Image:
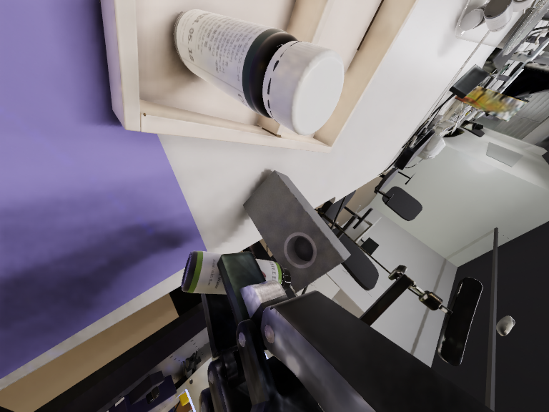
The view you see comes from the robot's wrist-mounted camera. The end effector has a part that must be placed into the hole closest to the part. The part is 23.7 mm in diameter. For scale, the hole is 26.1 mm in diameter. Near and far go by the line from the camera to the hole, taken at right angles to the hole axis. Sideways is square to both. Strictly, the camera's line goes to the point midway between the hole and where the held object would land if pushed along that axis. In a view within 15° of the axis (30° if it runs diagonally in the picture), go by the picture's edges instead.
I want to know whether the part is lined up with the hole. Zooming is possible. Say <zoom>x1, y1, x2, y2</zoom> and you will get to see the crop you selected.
<zoom>100, 142, 370, 412</zoom>
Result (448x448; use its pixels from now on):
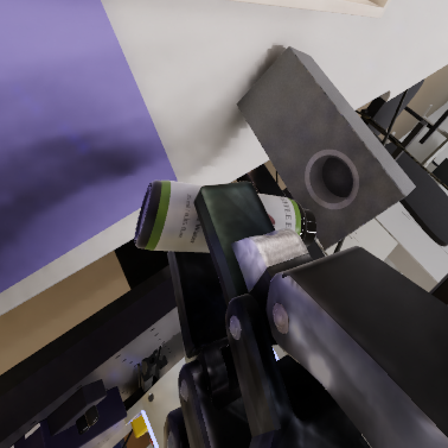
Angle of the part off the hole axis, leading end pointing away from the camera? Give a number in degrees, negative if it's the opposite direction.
-19
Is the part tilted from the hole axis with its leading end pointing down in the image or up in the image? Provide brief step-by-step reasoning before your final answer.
Leading end at (306, 227)
50 mm back along its center line: (198, 217)
If it were straight, that would be at (229, 272)
The difference has a component of 63.6 px up in the image
At about 3.02 px/mm, that's 63.6 / 3.02 = 21.1 mm
Its rear end leans asin(21.1 / 50) = 25° that way, so its leading end points down in the image
Answer: down
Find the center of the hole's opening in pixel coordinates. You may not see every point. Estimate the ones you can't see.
(330, 179)
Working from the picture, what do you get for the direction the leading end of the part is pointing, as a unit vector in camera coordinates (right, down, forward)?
[0.85, 0.27, 0.46]
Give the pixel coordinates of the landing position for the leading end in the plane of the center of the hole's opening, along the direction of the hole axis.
(331, 212)
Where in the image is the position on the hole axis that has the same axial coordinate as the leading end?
(305, 187)
